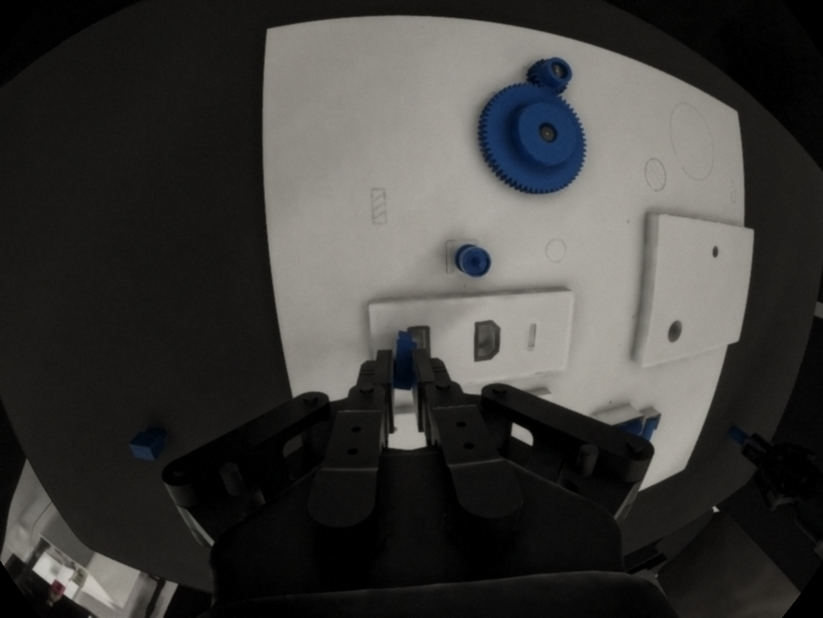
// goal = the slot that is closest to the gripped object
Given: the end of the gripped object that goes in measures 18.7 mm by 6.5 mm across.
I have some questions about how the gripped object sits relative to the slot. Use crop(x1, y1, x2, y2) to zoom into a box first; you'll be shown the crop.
crop(340, 290, 450, 400)
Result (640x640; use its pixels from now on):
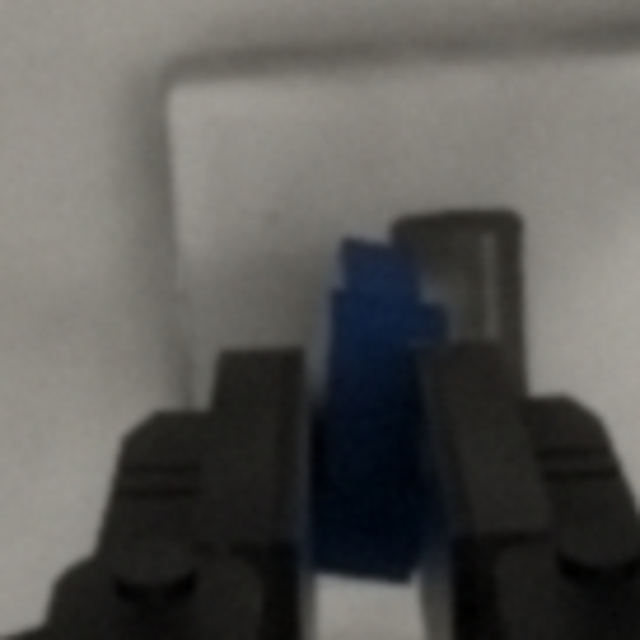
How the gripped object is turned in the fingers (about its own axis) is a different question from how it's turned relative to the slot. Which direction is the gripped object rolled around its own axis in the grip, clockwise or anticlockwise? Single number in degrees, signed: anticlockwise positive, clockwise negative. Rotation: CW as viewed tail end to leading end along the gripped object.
-13.3
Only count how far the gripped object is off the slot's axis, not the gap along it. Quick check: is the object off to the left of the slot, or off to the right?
It's off to the left.
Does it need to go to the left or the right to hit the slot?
right
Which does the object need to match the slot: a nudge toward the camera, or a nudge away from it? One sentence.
It needs a nudge away from the camera.
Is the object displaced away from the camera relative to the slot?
No
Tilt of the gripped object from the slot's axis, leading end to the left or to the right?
right
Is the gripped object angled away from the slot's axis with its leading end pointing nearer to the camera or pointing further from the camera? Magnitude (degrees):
nearer, 13.8°
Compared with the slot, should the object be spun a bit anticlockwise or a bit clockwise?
anticlockwise
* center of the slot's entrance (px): (460, 337)
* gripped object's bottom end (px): (356, 328)
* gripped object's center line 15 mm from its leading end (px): (362, 439)
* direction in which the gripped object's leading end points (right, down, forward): [-0.06, -0.50, 0.86]
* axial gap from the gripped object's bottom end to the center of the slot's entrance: 5 mm
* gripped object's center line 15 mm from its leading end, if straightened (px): (371, 398)
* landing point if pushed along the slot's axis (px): (352, 308)
